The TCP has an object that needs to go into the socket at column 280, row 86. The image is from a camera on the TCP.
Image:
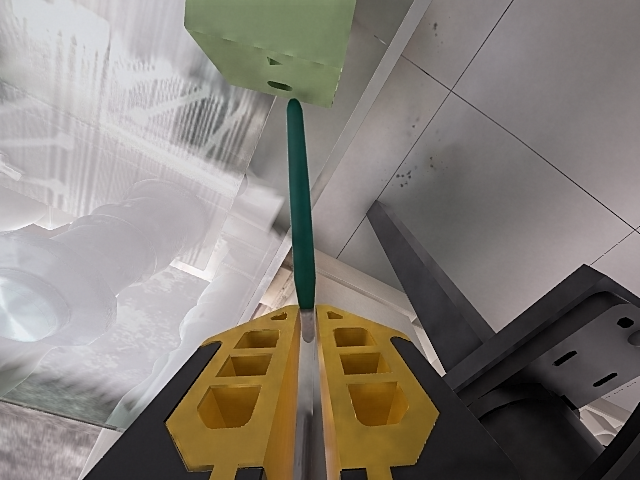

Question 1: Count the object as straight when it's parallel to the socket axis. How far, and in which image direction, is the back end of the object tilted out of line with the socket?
14.2° to the right
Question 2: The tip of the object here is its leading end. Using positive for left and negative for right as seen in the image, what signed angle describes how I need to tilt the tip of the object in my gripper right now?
-14.2°
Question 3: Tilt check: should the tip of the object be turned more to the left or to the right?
right
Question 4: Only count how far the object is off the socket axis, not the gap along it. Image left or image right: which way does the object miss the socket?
Image right
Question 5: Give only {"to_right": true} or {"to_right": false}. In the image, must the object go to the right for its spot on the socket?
{"to_right": false}
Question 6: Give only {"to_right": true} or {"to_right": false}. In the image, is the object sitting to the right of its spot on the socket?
{"to_right": true}
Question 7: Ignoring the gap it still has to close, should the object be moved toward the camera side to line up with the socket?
Yes
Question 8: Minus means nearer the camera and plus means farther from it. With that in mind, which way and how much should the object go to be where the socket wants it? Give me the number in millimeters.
-2.8 mm
